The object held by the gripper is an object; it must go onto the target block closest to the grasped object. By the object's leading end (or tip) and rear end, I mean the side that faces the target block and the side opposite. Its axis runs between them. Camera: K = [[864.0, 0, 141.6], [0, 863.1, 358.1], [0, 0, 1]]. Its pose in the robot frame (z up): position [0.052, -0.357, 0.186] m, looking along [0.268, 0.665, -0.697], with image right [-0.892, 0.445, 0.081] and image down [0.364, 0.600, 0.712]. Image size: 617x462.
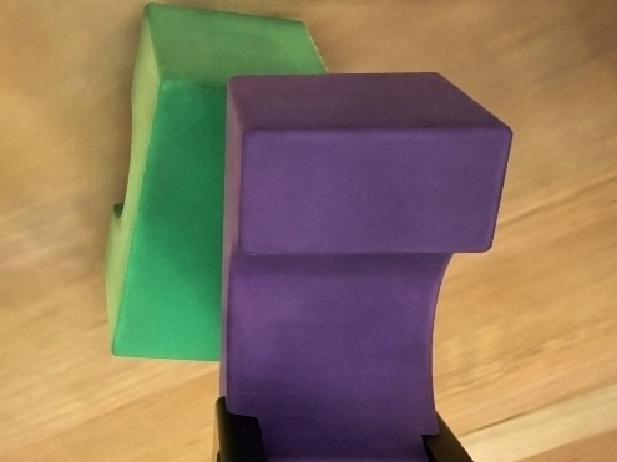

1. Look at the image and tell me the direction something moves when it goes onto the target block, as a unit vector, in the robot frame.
[0.00, 0.00, -1.00]

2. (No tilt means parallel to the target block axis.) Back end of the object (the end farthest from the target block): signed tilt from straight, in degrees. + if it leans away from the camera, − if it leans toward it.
-17°

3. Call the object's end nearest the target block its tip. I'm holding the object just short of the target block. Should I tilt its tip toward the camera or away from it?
Toward the camera.

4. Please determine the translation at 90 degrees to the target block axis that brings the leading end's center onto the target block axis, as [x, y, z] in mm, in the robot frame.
[19.5, 0.8, 0.0]

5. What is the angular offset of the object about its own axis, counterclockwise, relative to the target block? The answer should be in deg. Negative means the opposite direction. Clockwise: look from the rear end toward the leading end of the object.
10

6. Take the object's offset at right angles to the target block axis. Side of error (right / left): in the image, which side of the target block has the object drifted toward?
Right

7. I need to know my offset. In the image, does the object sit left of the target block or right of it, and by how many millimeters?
Right of it, 19.2 mm

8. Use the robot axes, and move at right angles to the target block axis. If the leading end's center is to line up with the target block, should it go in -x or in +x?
+x

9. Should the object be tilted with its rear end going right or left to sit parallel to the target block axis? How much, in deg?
1 deg right

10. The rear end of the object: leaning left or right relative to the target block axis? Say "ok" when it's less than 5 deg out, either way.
ok

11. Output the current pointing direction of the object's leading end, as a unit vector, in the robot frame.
[0.03, 0.30, -0.95]

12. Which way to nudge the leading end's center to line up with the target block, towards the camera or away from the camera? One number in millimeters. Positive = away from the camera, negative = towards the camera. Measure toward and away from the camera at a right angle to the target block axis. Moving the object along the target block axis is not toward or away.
3.7

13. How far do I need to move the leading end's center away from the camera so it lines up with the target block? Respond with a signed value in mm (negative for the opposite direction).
3.7
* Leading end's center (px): [316, 267]
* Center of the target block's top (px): [214, 245]
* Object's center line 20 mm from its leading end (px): [333, 312]
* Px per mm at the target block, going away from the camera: 3.5
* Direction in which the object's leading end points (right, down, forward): [0.03, -0.49, 0.87]
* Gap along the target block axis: 20.5 mm
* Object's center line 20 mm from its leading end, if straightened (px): [341, 337]
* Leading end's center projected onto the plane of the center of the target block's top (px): [295, 206]
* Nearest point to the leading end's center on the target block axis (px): [228, 307]
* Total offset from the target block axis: 19.5 mm
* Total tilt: 17 deg
